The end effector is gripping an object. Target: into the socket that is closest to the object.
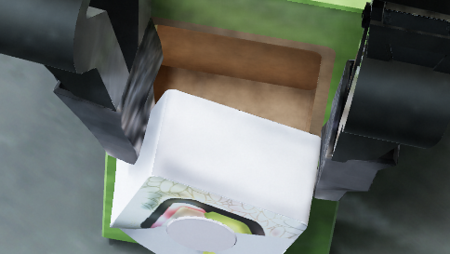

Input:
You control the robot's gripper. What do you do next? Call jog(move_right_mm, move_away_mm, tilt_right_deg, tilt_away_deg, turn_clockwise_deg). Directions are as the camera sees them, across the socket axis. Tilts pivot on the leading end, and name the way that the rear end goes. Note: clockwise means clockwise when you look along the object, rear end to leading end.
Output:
jog(0.2, -0.2, 0, 0, -16)
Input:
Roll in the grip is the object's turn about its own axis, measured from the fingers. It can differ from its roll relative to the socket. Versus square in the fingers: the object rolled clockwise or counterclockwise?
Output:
Clockwise
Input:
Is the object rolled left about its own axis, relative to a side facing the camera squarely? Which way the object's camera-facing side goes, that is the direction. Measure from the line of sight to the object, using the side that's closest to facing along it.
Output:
No
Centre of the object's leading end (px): [218, 147]
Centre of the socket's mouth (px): [231, 83]
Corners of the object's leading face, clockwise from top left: [168, 85], [325, 136], [264, 205], [115, 157]
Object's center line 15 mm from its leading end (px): [206, 205]
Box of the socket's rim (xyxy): [144, 23, 322, 141]
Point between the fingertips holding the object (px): [233, 154]
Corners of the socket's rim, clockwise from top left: [150, 23], [322, 52], [307, 141], [144, 112]
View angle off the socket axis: 60°
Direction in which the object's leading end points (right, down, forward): [0.16, -0.87, 0.47]
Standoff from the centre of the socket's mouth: 16.7 mm
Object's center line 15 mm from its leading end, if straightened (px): [207, 205]
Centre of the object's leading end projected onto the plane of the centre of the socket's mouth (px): [230, 83]
